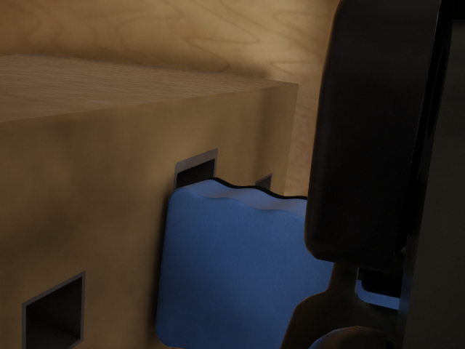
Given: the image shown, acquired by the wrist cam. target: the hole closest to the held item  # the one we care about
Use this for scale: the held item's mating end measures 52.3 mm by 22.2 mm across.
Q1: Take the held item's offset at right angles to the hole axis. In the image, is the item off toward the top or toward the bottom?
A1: Bottom

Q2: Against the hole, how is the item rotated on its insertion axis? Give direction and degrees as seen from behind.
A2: Clockwise 4.5°

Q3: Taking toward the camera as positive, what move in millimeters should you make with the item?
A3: -10.6 mm

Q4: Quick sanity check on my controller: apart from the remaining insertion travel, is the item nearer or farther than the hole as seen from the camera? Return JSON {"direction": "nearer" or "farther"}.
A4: {"direction": "nearer"}
